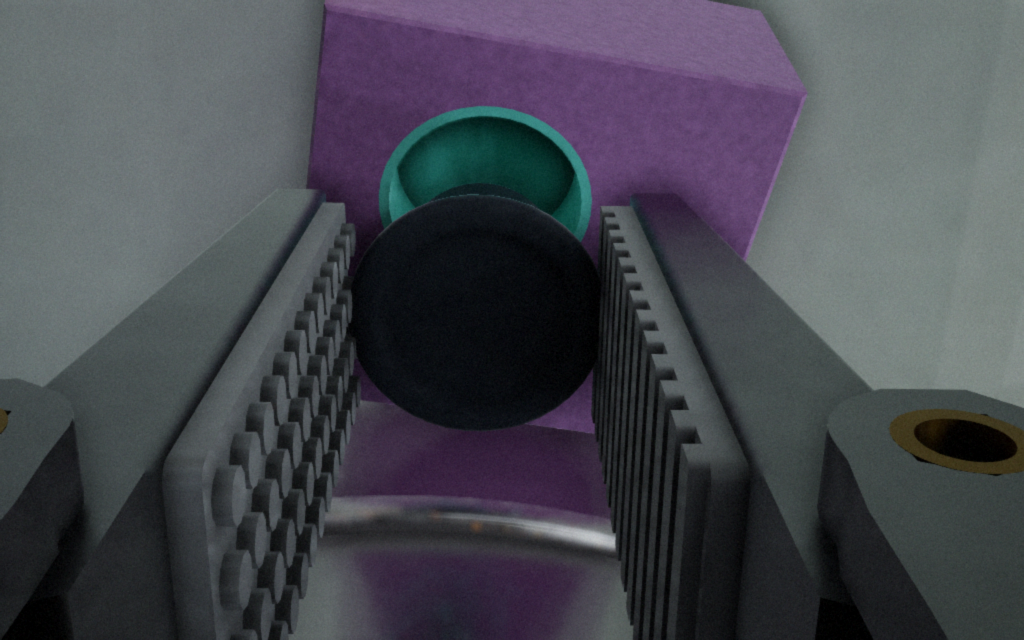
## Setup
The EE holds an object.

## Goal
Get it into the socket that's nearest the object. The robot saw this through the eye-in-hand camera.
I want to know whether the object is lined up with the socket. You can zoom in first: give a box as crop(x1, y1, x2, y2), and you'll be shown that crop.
crop(230, 0, 700, 470)
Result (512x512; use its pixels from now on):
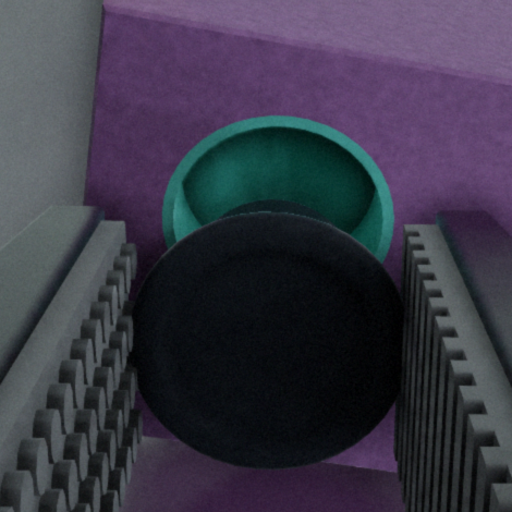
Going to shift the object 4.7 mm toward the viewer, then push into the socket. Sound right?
No. Swing the object's tail end 8° away from the viewer, pivoting on its leading end. Then make that move, and guide it straight in.
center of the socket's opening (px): (278, 223)
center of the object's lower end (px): (273, 274)
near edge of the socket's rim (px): (280, 126)
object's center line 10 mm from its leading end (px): (271, 318)
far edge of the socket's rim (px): (275, 311)
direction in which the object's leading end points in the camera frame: [0.00, -0.45, 0.89]
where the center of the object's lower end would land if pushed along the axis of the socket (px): (273, 264)
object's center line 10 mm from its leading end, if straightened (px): (271, 330)
